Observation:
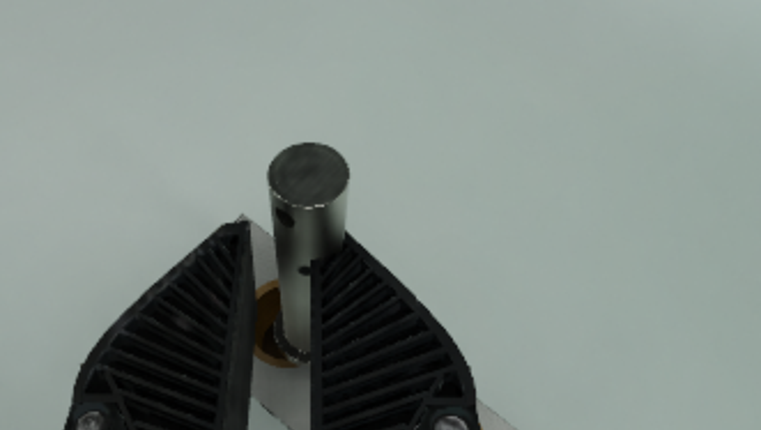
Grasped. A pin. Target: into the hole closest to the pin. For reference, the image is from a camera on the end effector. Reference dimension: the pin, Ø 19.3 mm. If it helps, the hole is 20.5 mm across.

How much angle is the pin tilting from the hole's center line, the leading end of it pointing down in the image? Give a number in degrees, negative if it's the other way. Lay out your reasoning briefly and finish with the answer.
Leading end at x=310, y=332
50 mm back along its center line: x=309, y=222
If it were straight, that would be at x=307, y=280
The difference has a component of 60.2 px up in the image
At about 5.29 px/mm, that's 60.2 / 5.29 = 11.4 mm
Its upper end leans asin(11.4 / 50) = 13° that way, so its leading end points down in the image
Answer: +13
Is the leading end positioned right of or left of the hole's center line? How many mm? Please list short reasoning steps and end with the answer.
Leading end at x=310, y=332, hole at x=286, y=322
Gap along the axis ≈ 3.6 mm
Pushed straight in, it lands at x=310, y=335
Its miss has a component of 23.5 px right
Scale that way ≈ 3.71 px/mm
Offset = 23.5 / 3.71 = 6.3 mm
Answer: Right, 6.3 mm
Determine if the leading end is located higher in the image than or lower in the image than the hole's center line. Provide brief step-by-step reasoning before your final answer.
Leading end at x=310, y=332, hole at x=286, y=322
Gap along the axis ≈ 3.6 mm
Pushed straight in, it lands at x=310, y=335
Its miss has a component of 13.2 px down in the image
Scale that way ≈ 3.64 px/mm
Offset = 13.2 / 3.64 = 3.6 mm
Answer: Lower
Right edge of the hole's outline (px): x=324, y=321
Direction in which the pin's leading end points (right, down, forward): [0.06, 0.42, 0.90]
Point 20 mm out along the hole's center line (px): x=282, y=305
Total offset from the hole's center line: 7.3 mm
